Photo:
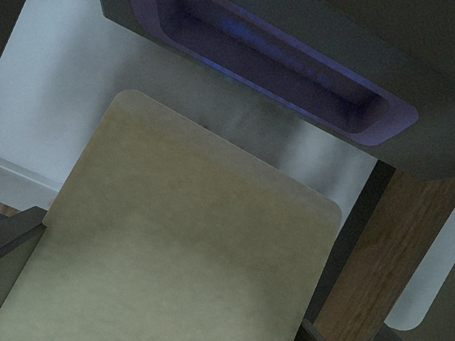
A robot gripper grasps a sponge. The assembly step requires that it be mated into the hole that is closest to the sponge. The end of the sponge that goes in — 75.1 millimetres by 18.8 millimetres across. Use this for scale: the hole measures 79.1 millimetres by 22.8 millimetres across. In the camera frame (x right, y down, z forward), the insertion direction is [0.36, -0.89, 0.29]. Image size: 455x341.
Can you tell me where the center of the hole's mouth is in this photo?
(272,68)
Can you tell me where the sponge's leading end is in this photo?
(244,155)
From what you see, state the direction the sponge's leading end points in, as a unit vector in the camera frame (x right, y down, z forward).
[0.43, -0.89, 0.16]
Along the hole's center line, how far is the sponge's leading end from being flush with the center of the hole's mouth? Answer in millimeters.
27.8 mm
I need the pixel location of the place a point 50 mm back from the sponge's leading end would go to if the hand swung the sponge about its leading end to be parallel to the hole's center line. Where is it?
(175,332)
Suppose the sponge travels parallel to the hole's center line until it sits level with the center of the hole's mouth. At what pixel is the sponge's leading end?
(273,81)
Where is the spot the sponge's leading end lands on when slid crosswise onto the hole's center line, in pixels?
(241,146)
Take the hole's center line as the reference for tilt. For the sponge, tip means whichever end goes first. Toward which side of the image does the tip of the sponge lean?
Right
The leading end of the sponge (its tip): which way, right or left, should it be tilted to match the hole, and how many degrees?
Left, 4°
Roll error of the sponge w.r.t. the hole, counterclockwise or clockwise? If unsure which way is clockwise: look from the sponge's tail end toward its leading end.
Clockwise
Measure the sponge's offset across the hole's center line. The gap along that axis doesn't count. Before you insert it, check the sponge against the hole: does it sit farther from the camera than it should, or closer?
Farther
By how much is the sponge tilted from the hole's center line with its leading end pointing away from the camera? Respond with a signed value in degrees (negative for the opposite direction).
-7
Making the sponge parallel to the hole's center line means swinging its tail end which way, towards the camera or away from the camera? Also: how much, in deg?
Towards, 7 deg
